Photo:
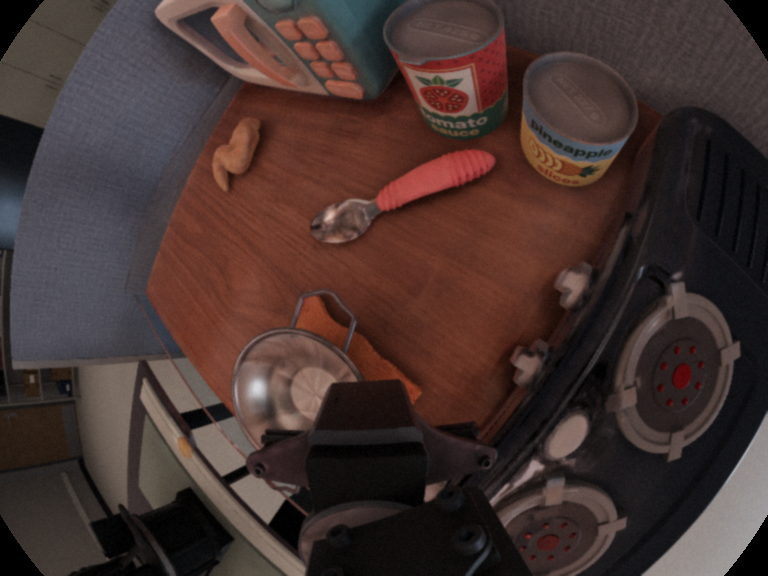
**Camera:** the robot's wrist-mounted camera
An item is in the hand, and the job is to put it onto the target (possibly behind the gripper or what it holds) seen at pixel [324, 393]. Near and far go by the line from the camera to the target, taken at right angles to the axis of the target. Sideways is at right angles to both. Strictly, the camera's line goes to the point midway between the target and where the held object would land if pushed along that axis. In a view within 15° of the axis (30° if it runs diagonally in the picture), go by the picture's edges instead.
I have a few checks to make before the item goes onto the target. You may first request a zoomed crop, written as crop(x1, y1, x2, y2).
crop(190, 186, 580, 576)
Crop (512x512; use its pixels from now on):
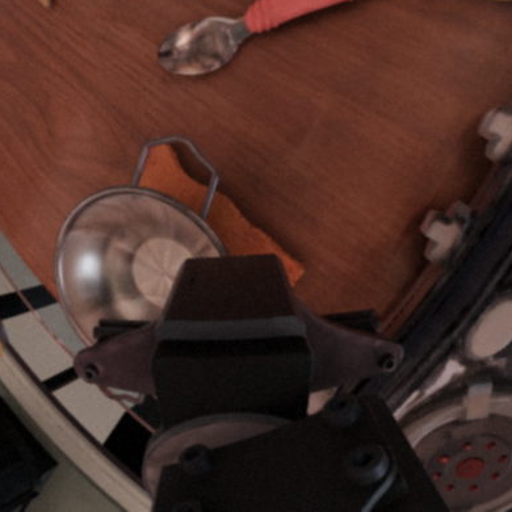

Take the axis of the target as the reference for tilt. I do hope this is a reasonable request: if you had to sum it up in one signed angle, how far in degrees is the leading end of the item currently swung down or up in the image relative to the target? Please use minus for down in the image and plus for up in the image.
+7°

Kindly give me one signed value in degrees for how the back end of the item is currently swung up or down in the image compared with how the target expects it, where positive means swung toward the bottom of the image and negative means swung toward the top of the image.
+7°

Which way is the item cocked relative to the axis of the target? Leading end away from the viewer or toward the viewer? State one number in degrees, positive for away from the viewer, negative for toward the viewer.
5

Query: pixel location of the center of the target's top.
[176, 272]

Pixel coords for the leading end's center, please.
[165, 273]

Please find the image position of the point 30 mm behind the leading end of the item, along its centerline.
[137, 293]

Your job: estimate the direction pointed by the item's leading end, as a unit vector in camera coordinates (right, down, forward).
[0.23, 0.00, 0.97]

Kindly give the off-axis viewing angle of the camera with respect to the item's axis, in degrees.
32°

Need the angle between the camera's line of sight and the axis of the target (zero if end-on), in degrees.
35°

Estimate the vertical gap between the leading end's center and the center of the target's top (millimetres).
9 mm

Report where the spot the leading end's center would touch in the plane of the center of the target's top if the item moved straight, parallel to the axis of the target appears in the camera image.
[174, 270]

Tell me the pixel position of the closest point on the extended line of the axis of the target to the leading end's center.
[167, 276]
